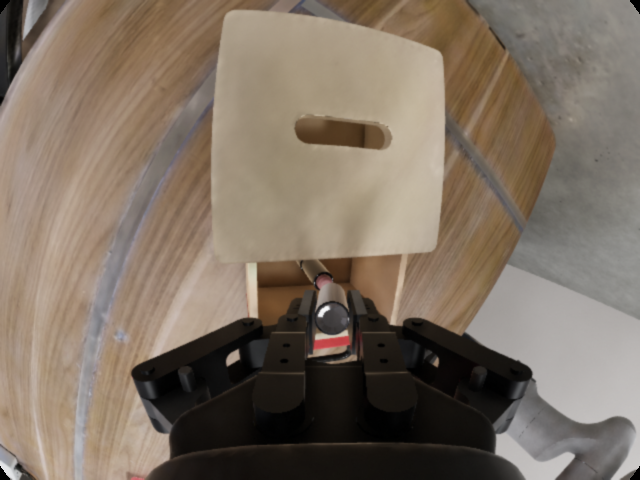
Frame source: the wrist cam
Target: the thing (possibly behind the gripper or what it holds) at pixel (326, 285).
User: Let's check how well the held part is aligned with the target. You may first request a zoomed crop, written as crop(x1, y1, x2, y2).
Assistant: crop(280, 230, 380, 330)
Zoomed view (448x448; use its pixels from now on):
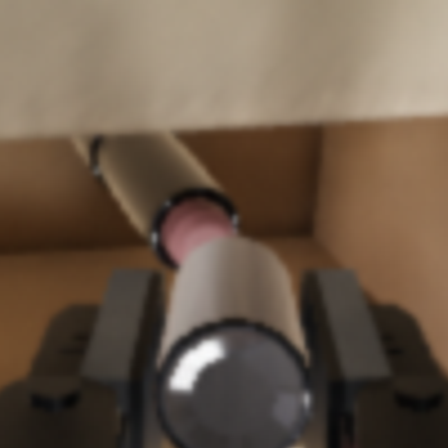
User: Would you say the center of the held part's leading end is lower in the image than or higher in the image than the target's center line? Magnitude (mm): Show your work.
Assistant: Leading end at (231, 294), target at (207, 247)
Gap along the axis ≈ 12.5 mm
Pushed straight on, it lands at (208, 262)
Its miss has a component of 15.8 px down in the image
Scale that way ≈ 5.49 px/mm
Offset = 15.8 / 5.49 = 2.9 mm
Answer: Lower, 2.9 mm
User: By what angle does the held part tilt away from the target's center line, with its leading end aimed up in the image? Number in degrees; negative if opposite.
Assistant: -14
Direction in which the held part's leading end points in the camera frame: [0.04, 0.00, 1.00]
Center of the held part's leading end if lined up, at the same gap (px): (231, 277)
